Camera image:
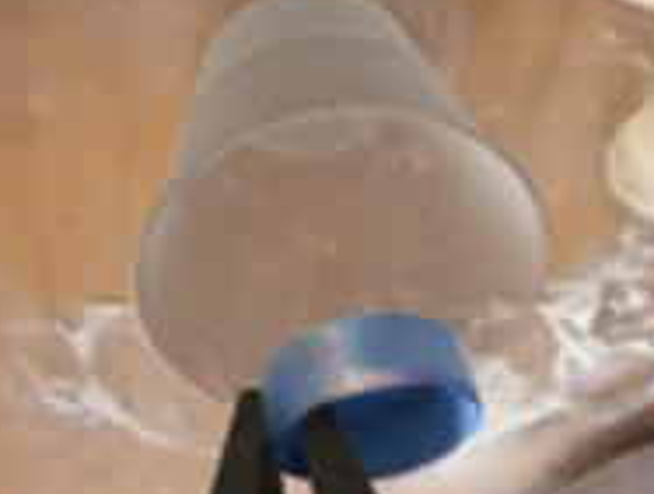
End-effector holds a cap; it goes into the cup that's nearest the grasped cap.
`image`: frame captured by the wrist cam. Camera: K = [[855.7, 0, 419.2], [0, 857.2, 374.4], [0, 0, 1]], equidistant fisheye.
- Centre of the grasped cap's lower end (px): [362, 369]
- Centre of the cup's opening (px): [345, 291]
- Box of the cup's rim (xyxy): [135, 113, 548, 419]
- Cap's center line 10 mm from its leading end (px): [373, 425]
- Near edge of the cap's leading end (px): [352, 311]
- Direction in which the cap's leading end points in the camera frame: [-0.20, -0.86, 0.47]
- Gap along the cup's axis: 1.8 cm
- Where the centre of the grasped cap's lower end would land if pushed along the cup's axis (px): [348, 290]
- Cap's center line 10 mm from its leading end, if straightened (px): [372, 419]
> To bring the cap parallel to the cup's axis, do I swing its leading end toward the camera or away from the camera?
Away
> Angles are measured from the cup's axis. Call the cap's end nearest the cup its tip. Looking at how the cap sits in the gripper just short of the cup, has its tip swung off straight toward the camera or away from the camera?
Its tip has swung 10.4° toward the camera.
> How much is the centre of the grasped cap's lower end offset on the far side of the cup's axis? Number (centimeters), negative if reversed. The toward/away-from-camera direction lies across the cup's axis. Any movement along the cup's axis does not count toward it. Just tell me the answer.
0.0
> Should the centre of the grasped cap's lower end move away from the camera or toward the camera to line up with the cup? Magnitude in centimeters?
0.0 cm
